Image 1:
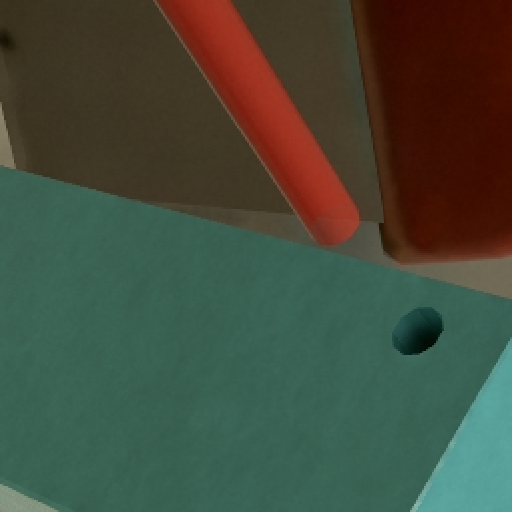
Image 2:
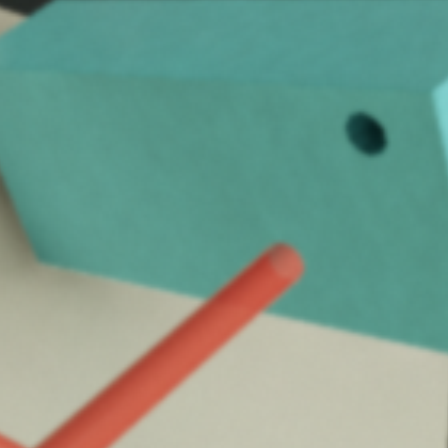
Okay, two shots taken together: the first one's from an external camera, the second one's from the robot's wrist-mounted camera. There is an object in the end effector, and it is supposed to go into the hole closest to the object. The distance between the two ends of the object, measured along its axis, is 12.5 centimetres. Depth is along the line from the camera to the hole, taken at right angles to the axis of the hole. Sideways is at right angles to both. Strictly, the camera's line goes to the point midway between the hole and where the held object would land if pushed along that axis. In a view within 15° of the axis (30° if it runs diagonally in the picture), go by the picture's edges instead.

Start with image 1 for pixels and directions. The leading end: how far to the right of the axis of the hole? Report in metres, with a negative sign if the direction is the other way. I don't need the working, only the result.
+0.0003

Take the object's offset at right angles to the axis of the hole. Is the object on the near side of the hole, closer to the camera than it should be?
Yes

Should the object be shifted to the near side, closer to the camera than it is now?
No
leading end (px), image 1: [334, 224]
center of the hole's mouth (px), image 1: [417, 330]
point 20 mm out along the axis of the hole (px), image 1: [337, 231]
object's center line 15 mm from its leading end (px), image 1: [271, 125]
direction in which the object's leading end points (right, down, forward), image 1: [0.34, 0.49, 0.80]
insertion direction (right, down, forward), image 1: [0.42, 0.46, 0.78]
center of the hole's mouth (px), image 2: [365, 134]
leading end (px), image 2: [285, 261]
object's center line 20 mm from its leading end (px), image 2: [190, 344]
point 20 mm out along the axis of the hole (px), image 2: [277, 209]
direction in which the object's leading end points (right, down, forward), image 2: [0.65, -0.54, 0.53]
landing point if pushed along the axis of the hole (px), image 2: [407, 155]
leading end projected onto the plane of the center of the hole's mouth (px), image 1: [446, 362]

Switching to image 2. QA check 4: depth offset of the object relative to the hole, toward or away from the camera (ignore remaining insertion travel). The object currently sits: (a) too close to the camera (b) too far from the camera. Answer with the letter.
a

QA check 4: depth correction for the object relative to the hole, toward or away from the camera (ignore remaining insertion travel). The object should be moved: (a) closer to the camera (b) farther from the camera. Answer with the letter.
b
